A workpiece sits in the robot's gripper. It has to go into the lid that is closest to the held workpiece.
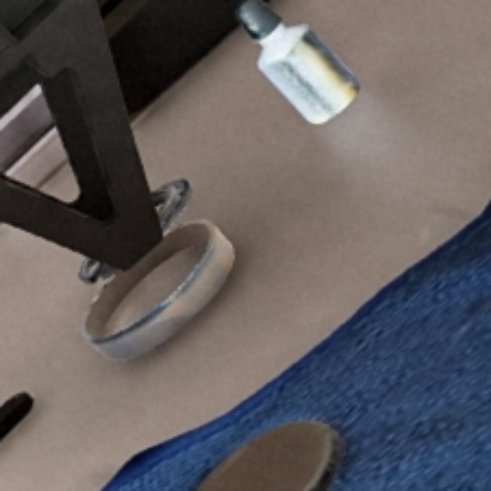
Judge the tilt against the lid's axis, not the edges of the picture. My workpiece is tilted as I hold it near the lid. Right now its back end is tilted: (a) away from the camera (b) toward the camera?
a
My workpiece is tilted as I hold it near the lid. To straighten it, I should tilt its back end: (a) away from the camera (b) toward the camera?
b
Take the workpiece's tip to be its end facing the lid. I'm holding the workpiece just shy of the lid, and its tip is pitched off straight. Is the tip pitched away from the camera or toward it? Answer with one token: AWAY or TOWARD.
TOWARD
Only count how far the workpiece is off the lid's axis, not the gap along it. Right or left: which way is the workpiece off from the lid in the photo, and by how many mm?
Right, 7 mm
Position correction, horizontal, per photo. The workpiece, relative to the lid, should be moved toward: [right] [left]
Left
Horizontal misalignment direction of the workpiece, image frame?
right
